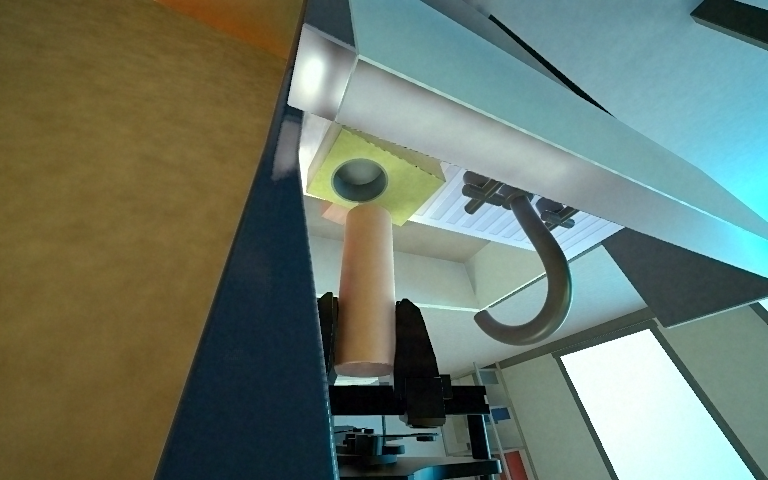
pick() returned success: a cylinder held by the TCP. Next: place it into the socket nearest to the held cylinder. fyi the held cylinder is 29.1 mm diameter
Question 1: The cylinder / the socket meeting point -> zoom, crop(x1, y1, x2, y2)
crop(180, 100, 530, 450)
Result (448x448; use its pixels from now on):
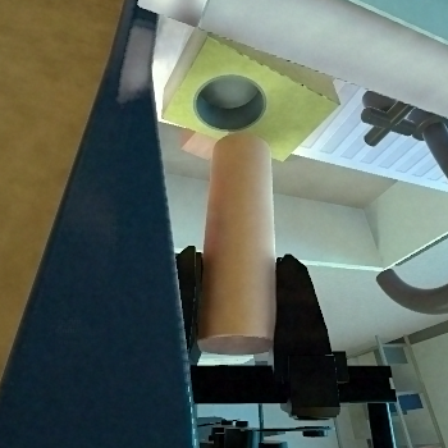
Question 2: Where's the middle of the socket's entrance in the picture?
x=230, y=105
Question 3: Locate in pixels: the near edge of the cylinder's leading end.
x=240, y=132
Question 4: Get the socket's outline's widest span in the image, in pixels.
68 px
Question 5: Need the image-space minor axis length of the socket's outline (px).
52 px
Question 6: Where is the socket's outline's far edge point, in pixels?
x=233, y=129
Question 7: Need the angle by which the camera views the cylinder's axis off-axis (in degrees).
48°
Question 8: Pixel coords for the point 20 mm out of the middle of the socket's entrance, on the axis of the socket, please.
x=233, y=135
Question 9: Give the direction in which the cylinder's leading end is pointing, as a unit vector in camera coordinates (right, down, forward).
[-0.02, -0.79, 0.62]
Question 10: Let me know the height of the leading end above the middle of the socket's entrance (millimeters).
15 mm
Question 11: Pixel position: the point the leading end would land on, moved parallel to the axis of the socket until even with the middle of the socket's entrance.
x=239, y=132
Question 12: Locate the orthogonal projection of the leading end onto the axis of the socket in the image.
x=232, y=127
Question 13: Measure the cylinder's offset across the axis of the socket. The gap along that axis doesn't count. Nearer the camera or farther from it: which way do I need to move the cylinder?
Nearer the camera.
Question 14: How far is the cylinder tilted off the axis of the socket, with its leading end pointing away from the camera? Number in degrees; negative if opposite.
1
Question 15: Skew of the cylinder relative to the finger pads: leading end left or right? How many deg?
0°
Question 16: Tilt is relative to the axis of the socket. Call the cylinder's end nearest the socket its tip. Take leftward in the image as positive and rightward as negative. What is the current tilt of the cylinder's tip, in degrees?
-6°
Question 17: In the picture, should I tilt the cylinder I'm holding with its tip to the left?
Yes
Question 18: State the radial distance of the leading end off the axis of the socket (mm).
19 mm
